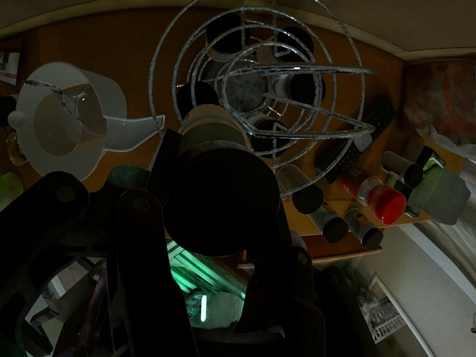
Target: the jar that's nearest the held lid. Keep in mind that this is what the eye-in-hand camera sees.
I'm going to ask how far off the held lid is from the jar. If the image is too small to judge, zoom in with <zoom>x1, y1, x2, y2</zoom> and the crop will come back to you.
<zoom>120, 60, 330, 270</zoom>
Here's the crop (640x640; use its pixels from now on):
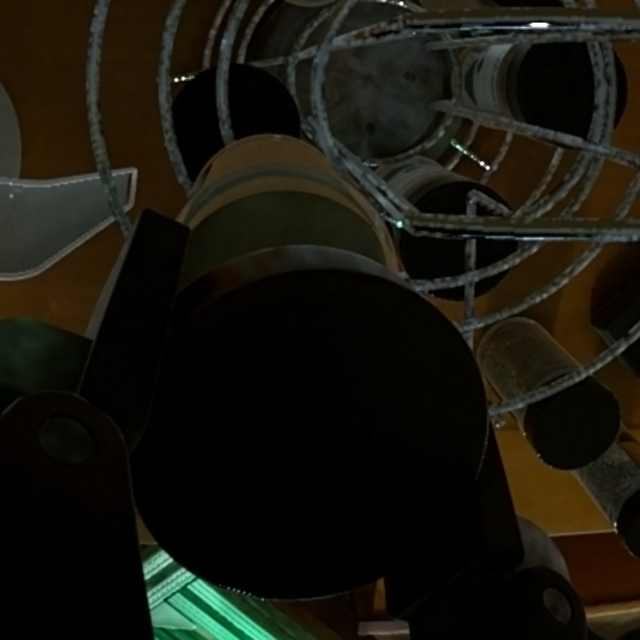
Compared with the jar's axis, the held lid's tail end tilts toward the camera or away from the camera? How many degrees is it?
toward, 1 degree
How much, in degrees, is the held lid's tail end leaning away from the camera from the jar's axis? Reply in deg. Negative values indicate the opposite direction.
-1
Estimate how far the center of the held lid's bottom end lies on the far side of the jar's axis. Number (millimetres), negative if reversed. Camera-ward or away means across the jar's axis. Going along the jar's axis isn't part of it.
5.6
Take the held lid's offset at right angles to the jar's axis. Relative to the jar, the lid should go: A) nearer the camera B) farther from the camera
A
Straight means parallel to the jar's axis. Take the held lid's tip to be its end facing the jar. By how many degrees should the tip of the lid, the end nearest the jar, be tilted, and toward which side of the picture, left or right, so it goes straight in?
7° to the right
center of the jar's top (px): (279, 289)
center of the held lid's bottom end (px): (295, 411)
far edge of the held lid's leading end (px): (315, 544)
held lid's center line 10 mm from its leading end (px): (311, 446)
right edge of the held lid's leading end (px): (453, 379)
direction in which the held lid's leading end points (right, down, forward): [-0.27, -0.36, 0.89]
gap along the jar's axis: 36.5 mm
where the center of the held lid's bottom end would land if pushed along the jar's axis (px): (283, 318)
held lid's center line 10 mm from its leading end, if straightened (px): (301, 449)
